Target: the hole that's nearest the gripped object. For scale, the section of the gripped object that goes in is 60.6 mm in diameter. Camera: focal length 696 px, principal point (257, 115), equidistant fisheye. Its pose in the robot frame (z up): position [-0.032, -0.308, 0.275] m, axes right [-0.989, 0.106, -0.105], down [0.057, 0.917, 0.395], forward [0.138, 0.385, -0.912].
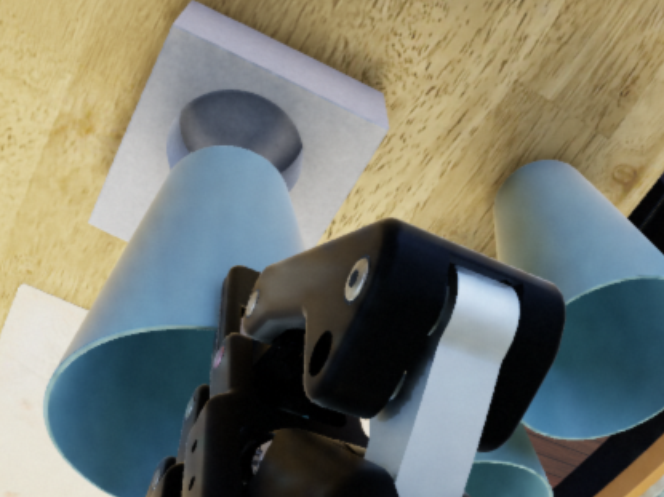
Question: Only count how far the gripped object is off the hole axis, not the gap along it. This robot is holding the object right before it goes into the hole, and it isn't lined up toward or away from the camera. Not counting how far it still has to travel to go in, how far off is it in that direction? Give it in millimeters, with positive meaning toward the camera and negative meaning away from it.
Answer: -9.8 mm

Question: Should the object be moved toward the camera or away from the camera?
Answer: toward the camera

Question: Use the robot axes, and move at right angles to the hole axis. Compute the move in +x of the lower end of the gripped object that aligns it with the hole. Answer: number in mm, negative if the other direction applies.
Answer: -1.7

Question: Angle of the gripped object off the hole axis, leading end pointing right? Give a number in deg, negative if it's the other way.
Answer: -5

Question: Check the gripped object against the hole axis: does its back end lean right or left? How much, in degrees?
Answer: right, 5°

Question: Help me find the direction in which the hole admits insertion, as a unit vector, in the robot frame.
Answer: [0.00, 0.00, -1.00]

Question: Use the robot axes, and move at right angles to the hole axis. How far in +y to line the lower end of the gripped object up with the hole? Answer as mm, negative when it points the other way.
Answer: -9.8

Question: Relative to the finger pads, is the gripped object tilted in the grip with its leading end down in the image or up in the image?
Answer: up

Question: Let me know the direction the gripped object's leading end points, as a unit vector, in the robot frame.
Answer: [0.08, -0.04, -1.00]

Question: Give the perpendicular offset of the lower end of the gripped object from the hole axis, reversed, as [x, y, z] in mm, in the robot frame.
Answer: [-1.7, -9.8, 0.0]

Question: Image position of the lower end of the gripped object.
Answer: (225, 198)

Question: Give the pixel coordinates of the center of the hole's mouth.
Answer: (234, 154)

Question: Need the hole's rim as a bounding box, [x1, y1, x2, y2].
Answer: [166, 89, 303, 213]

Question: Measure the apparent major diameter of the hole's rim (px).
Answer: 138 px

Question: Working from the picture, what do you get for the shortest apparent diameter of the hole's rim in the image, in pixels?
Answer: 121 px

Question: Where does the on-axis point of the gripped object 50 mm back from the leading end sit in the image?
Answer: (217, 272)

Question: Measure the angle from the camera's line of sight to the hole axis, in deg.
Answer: 28°

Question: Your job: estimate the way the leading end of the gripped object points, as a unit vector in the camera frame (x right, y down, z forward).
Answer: [0.02, -0.42, 0.91]

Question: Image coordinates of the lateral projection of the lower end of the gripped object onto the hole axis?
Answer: (226, 178)

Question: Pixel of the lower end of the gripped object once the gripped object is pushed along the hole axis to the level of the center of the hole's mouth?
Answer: (232, 173)

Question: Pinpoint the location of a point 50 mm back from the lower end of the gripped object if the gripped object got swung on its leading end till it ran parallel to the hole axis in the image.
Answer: (205, 268)
